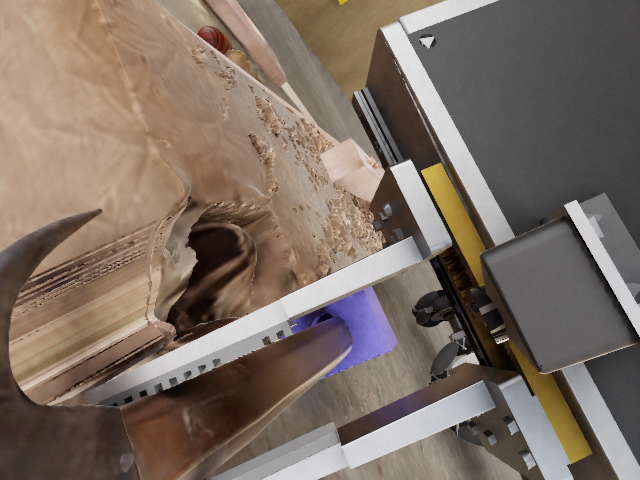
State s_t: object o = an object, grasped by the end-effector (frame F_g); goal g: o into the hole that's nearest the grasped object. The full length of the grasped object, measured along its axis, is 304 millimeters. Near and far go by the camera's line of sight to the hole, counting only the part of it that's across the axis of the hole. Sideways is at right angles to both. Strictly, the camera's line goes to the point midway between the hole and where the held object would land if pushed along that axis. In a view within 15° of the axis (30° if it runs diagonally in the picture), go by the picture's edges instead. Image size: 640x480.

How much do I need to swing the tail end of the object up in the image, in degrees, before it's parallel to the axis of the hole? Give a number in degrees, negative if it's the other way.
0

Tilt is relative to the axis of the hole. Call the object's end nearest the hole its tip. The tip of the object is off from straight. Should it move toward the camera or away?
toward

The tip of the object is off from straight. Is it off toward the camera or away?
away

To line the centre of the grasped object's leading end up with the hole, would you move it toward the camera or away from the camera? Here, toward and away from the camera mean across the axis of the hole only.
away

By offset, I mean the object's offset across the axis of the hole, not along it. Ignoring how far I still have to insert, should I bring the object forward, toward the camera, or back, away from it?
I should bring it back.

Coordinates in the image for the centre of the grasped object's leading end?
(338, 335)

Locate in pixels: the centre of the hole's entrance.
(326, 333)

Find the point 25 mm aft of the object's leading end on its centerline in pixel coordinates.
(331, 339)

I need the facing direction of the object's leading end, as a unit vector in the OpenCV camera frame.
[0.24, 0.10, 0.97]

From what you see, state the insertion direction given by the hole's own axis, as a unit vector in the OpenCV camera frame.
[0.31, 0.05, 0.95]

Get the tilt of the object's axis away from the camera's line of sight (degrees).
13

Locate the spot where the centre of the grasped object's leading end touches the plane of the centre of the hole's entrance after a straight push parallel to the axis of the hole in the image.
(339, 335)

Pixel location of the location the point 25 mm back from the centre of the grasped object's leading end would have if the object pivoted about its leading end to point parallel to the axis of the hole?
(329, 341)
